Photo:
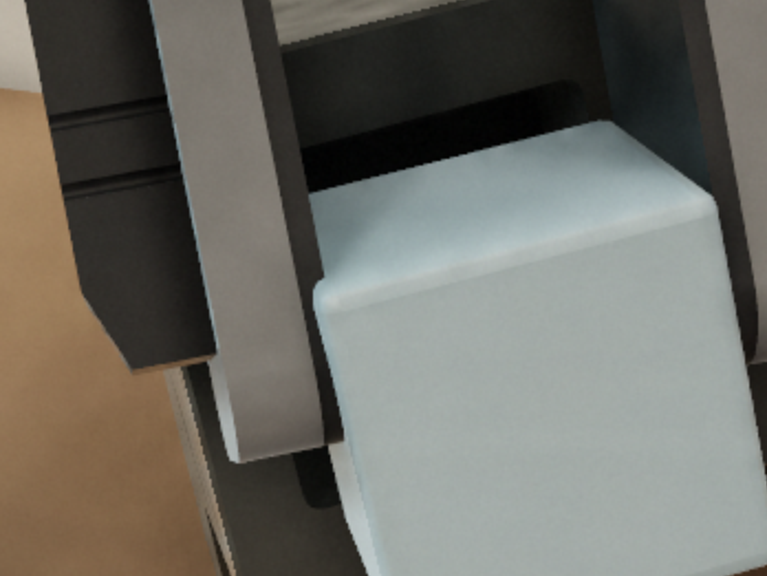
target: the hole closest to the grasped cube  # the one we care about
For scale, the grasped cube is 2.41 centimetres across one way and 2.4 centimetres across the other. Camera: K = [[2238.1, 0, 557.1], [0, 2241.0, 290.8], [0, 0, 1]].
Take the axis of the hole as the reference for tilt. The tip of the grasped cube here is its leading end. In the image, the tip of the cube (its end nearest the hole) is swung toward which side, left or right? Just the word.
right
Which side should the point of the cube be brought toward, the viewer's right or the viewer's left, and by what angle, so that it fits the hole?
The viewer's left, 2.9°
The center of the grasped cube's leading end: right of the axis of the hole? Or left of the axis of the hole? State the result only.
right
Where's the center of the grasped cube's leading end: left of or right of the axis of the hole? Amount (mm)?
right, 0.6 mm
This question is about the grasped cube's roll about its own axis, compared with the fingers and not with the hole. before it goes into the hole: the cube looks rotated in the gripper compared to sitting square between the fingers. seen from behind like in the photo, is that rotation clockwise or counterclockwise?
counterclockwise
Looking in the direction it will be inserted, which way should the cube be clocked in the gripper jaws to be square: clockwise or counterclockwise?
Clockwise
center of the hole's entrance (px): (442, 296)
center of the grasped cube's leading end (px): (478, 323)
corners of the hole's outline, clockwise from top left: (220, 170), (579, 75), (645, 412), (307, 513)
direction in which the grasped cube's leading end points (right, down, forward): [-0.23, -0.26, 0.94]
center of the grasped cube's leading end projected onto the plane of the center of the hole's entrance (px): (450, 291)
